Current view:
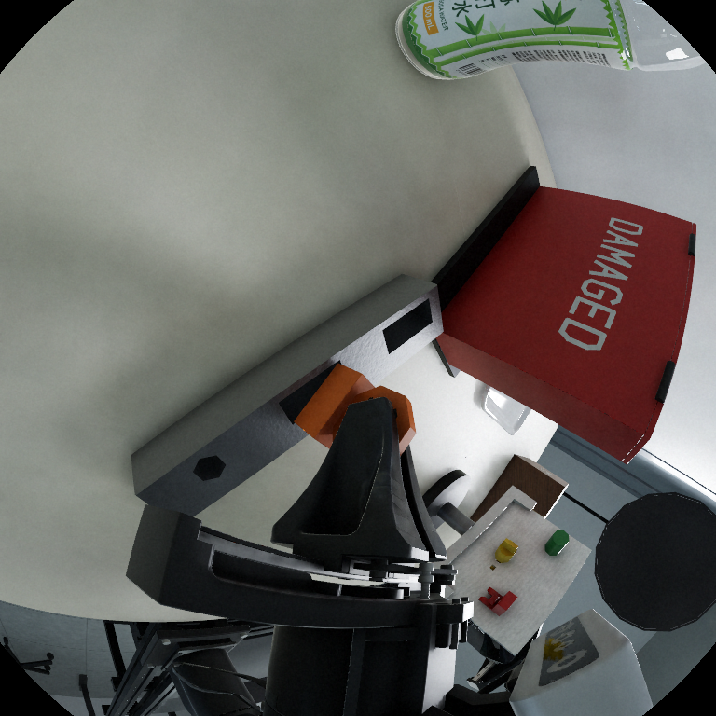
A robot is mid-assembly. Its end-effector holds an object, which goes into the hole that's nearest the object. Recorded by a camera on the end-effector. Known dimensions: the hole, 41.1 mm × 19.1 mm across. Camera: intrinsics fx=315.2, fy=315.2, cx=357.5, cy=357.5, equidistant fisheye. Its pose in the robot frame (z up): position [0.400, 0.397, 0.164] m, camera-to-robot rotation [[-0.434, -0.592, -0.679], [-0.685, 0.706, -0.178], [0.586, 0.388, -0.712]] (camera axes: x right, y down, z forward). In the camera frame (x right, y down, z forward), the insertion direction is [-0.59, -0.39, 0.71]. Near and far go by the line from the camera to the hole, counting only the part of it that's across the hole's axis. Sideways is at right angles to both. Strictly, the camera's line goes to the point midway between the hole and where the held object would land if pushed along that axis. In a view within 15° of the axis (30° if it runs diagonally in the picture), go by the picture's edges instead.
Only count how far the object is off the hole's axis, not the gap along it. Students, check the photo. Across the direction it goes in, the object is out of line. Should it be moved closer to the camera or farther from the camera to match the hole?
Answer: Closer
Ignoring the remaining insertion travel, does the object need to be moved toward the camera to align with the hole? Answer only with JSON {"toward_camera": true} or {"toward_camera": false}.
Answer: {"toward_camera": true}
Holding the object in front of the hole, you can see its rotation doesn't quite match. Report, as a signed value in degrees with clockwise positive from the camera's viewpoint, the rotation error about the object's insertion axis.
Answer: -16 degrees
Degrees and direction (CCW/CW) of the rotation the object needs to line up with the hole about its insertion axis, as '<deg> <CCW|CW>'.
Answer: 16 CW
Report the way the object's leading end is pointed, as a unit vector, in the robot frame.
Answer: [-0.10, 0.13, -0.99]
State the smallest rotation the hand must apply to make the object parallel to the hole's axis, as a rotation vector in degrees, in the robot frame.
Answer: [-7, -6, 0]
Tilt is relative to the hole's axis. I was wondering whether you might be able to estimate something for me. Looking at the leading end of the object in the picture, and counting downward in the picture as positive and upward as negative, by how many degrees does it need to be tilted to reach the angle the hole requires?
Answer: -7°
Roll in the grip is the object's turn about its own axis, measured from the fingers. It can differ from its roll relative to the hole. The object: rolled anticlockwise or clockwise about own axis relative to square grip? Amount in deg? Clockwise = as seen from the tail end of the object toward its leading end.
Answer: anticlockwise, 1°
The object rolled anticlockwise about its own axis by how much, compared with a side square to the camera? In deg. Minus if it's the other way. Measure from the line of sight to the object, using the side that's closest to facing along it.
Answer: -7
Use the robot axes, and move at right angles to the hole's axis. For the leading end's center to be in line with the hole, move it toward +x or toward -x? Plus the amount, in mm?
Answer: +x, 4.9 mm
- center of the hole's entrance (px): [315, 392]
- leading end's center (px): [325, 400]
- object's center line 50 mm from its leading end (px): [388, 437]
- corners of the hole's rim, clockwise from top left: [278, 402], [339, 359], [349, 383], [292, 425]
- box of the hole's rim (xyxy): [278, 359, 349, 425]
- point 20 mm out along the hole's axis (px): [335, 411]
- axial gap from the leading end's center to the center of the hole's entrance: 4.6 mm
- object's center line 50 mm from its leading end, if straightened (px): [383, 453]
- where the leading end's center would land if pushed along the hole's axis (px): [321, 396]
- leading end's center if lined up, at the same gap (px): [320, 396]
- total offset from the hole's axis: 4.9 mm
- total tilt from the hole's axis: 9°
